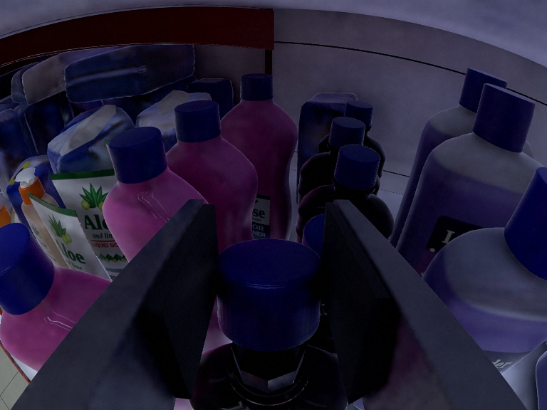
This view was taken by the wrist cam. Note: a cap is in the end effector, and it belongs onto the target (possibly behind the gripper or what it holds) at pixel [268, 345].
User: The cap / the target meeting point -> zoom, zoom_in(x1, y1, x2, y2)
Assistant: zoom_in(170, 220, 360, 410)
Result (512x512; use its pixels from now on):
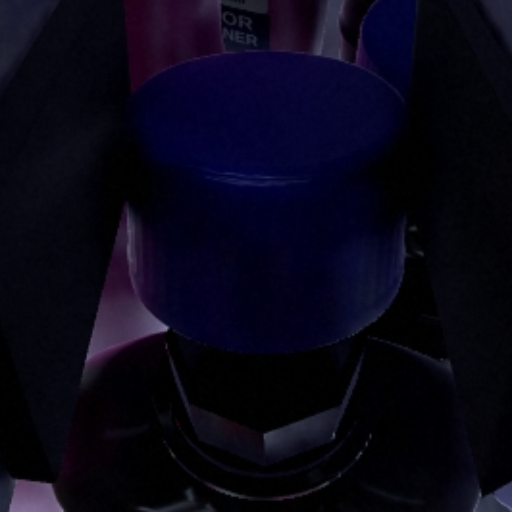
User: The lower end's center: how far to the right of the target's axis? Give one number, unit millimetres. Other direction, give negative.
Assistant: 0.0
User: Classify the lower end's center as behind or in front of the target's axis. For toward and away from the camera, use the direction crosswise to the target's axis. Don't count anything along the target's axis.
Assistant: Behind
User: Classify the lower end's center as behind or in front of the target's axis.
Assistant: Behind
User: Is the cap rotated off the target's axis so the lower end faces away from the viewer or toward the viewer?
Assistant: Toward
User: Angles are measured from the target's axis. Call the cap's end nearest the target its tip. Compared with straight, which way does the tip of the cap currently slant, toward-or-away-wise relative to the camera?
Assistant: Toward the camera
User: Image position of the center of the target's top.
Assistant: (266,338)
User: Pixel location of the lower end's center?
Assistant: (266,260)
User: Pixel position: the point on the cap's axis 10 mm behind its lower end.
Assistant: (266,182)
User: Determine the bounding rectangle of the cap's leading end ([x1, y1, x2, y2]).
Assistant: [129, 189, 403, 354]
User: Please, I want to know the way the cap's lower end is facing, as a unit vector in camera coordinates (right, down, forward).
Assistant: [-0.01, 0.96, 0.27]
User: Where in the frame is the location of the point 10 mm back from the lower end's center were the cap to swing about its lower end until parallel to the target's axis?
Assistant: (266,208)
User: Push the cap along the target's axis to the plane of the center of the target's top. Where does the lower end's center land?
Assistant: (266,309)
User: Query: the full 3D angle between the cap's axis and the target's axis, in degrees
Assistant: 21.2 deg
